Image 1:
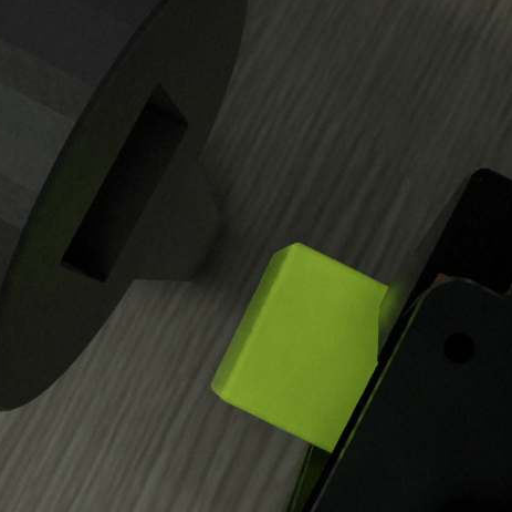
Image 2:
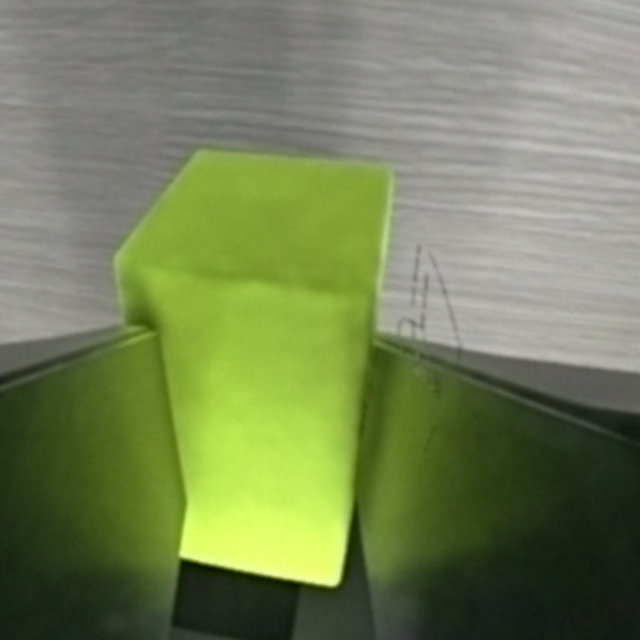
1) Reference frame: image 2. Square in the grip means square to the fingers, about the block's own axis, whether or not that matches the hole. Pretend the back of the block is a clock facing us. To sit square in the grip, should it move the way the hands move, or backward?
It should move backward, 12°.
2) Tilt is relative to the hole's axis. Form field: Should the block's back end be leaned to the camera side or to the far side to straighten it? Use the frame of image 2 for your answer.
The back end should be leaned 11° to the camera side.
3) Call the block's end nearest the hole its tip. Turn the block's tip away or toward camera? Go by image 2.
away
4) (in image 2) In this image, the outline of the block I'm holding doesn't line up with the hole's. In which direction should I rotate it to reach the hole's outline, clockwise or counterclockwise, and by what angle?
Counterclockwise, 2°.
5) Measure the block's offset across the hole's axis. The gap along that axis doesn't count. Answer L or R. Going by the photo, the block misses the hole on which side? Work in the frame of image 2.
R
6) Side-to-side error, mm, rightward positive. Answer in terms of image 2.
8.6 mm
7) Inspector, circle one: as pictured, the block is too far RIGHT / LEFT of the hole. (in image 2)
Right
